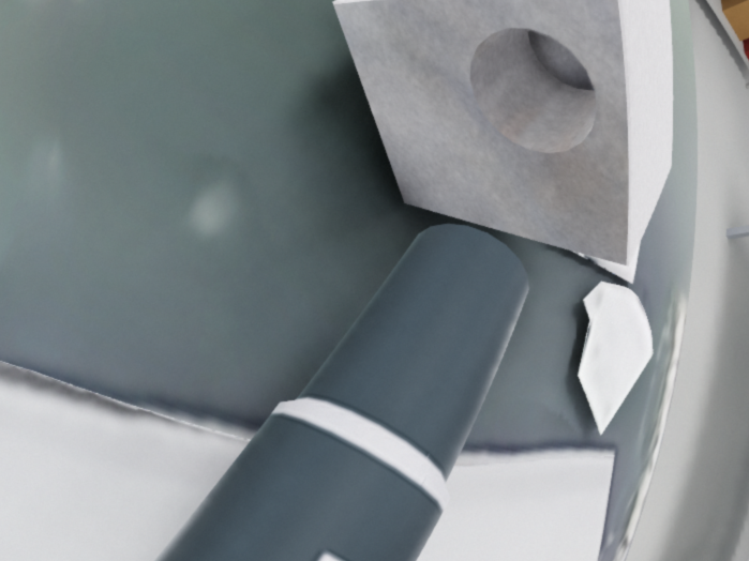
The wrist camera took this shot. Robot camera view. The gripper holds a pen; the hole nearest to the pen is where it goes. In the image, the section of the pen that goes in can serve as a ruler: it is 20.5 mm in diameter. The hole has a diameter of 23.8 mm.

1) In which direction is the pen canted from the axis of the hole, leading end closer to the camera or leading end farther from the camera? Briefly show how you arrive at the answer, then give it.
If it were straight, the pen would be seen about 61° from end-on
It's seen about 51° from end-on
Its back end leans 61 - 51 = 10° closer to the camera, so its leading end points farther from the camera
So: farther

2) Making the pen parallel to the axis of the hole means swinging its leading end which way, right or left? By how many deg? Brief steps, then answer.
Leading end at (467, 273)
30 mm back along its center line: (374, 436)
If it were straight, that would be at (339, 422)
The difference has a component of 29.7 px right
At about 7.7 px/mm, that's 29.7 / 7.7 = 3.9 mm
Its back end leans asin(3.9 / 30) = 7° that way, so its leading end points left
So: right, 7 degrees

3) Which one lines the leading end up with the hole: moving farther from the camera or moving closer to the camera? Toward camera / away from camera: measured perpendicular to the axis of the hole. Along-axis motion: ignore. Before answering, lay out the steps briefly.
Leading end at (467, 273), hole at (530, 93)
Gap along the axis ≈ 26.5 mm
Pushed straight in, it lands at (542, 174)
Its miss has a component of 54.5 px farther from the camera
Scale that way ≈ 4.07 px/mm
Offset = 54.5 / 4.07 = 13.4 mm
So: closer

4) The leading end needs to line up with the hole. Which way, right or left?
left

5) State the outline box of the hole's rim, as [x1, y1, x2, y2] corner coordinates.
[470, 28, 596, 153]
